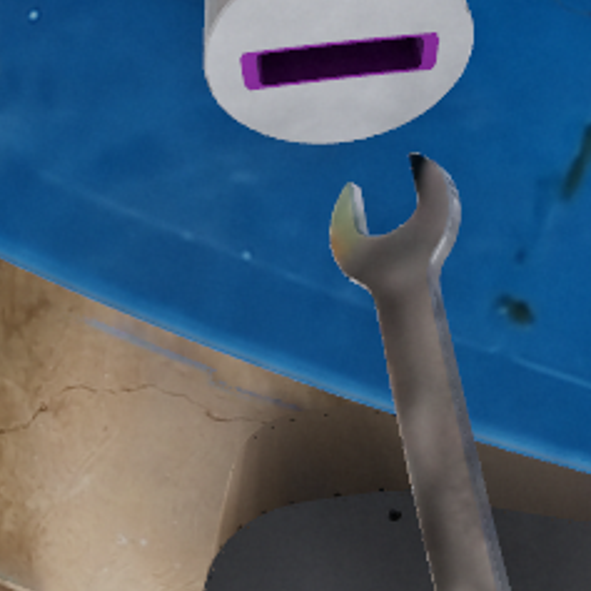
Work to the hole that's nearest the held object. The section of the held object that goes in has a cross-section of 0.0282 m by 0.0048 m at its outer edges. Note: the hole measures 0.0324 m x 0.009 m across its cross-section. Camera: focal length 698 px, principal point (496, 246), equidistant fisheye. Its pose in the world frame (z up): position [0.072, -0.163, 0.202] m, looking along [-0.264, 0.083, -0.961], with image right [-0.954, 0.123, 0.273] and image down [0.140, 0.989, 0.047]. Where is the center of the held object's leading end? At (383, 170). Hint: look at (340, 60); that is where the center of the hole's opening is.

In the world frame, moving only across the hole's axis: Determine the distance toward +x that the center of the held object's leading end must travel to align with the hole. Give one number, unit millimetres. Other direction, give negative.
7.0
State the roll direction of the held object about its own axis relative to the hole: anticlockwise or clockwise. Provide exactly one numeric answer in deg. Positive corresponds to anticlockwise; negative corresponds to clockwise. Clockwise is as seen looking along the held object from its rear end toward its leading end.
33
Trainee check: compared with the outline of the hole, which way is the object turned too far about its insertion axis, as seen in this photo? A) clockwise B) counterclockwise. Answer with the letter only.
B
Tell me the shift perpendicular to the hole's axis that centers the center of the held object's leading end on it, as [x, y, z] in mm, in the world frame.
[7.0, -10.5, 16.7]
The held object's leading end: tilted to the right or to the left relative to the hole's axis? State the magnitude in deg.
right, 1°
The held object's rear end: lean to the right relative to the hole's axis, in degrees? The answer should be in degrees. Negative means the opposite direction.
-1
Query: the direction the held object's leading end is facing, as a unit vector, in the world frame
[-0.02, -0.86, -0.51]
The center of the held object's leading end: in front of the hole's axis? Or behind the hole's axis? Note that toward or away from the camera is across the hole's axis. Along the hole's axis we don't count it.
behind
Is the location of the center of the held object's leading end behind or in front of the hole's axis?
behind
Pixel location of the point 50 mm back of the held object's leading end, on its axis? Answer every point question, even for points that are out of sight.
(430, 406)
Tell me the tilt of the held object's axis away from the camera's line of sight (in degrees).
57°
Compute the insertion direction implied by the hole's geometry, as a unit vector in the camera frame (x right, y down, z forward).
[-0.25, -0.86, 0.44]
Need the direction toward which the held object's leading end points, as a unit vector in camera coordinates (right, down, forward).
[-0.23, -0.88, 0.43]
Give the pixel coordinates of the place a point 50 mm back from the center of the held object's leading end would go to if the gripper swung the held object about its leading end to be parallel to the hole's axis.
(435, 404)
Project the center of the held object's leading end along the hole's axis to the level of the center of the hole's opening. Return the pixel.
(373, 121)
